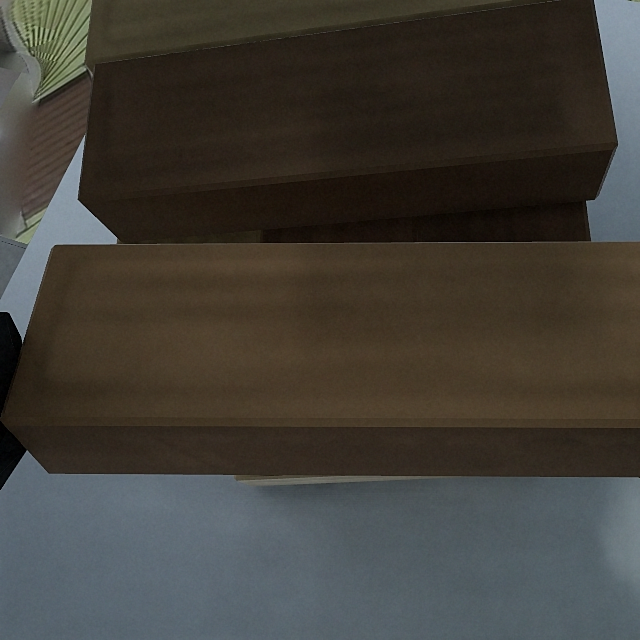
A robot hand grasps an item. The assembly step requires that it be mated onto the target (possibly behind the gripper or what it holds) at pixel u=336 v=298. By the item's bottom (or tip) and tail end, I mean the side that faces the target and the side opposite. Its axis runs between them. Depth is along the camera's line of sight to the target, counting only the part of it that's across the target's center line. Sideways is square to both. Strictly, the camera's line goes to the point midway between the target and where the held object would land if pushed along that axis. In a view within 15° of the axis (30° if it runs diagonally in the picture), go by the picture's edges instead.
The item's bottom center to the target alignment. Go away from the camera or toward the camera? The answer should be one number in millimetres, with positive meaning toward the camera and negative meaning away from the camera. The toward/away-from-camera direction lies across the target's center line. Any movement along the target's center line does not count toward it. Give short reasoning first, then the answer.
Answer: Bottom at [352, 386], target at [336, 298]
Gap along the axis ≈ 7.9 mm
Pushed straight on, it lands at [361, 401]
Its miss has a component of 103.1 px toward the camera
Scale that way ≈ 7.34 px/mm
Offset = 103.1 / 7.34 = 14.0 mm
Final answer: -14.0
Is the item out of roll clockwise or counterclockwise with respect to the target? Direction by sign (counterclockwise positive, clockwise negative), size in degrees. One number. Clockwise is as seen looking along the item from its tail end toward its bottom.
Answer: 1
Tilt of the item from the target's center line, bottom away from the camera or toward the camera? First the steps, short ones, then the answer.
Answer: Bottom at [352, 386]
10 mm back along its center line: [353, 340]
If it were straight, that would be at [338, 363]
The difference has a component of 15.8 px away from the camera
At about 9.25 px/mm, that's 15.8 / 9.25 = 1.7 mm
Its tail end leans asin(1.7 / 10) = 10° that way, so its bottom points toward the camera
Final answer: toward
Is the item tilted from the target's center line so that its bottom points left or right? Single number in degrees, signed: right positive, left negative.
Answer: -14
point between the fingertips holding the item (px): [353, 370]
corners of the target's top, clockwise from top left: [257, 228], [418, 215], [425, 376], [252, 383]
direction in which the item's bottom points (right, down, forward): [0.03, 0.56, 0.83]
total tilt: 17°
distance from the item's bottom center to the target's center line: 14.4 mm
